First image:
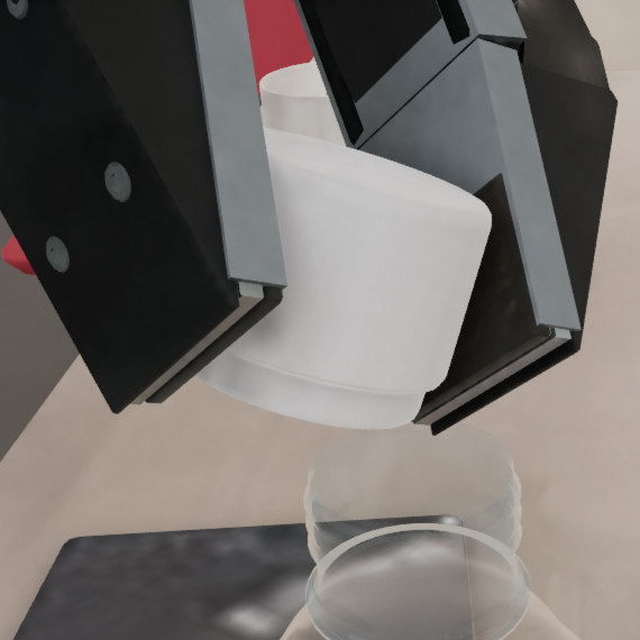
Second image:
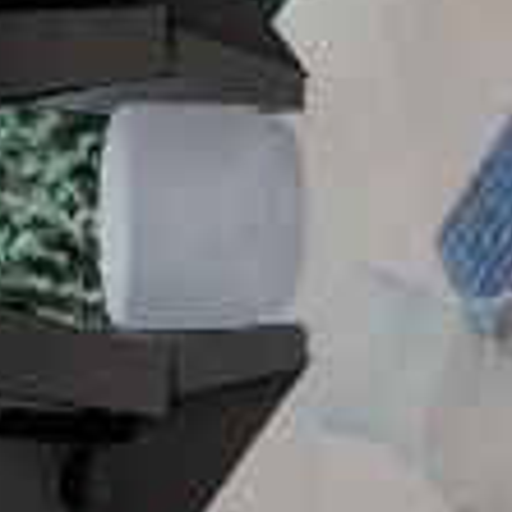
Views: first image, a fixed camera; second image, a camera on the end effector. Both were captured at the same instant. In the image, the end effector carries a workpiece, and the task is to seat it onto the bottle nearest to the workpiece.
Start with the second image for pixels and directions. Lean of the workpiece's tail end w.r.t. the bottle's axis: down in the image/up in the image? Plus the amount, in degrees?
down, 22°
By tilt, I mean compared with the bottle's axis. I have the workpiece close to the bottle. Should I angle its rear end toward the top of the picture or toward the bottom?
Top
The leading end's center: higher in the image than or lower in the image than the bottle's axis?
higher
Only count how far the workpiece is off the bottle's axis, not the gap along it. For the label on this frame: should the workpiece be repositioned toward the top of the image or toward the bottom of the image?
Bottom
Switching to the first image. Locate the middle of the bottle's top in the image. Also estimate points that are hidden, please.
[411, 482]
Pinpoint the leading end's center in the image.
[294, 377]
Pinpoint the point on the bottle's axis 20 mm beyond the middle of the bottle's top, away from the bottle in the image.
[403, 334]
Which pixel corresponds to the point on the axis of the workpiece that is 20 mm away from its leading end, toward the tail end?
[343, 205]
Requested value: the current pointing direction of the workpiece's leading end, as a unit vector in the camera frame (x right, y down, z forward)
[-0.28, 0.90, 0.32]
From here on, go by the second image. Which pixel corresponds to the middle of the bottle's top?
[348, 346]
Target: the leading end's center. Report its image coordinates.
[276, 216]
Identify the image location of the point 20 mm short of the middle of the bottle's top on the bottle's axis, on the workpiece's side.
[231, 300]
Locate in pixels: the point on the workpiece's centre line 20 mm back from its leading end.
[143, 215]
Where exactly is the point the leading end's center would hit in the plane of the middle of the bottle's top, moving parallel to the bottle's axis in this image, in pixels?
[381, 262]
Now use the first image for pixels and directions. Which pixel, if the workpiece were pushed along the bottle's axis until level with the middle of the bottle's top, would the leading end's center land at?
[308, 514]
